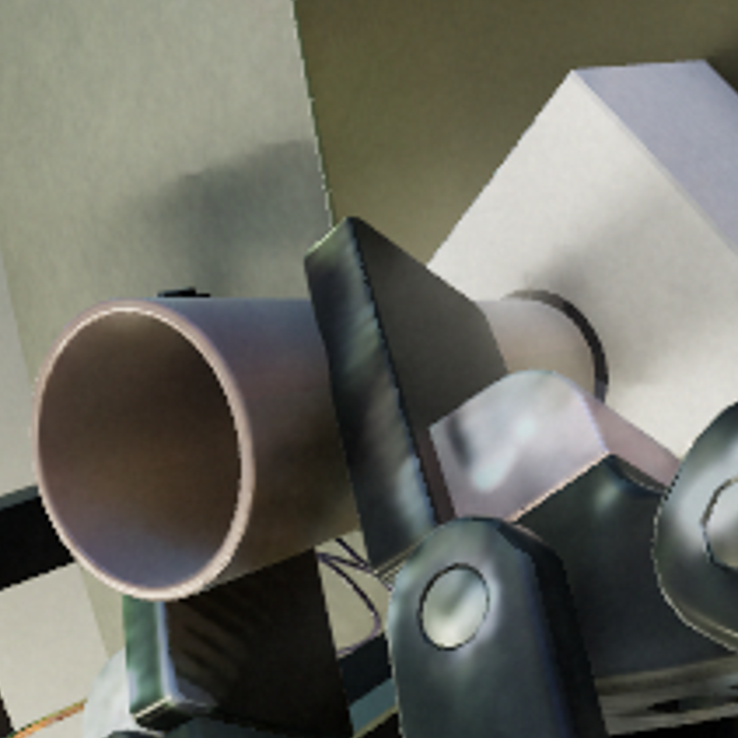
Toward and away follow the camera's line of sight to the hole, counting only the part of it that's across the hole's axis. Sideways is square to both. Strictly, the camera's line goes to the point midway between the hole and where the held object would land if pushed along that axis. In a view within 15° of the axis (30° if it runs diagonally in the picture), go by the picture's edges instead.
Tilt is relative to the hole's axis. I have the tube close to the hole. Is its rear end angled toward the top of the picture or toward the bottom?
Top

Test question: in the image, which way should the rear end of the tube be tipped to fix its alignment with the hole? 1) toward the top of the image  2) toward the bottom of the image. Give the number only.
2

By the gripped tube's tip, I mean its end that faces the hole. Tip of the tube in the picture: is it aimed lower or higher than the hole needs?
lower

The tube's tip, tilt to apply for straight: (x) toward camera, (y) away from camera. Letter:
x

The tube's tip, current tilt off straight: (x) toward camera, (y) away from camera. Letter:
y
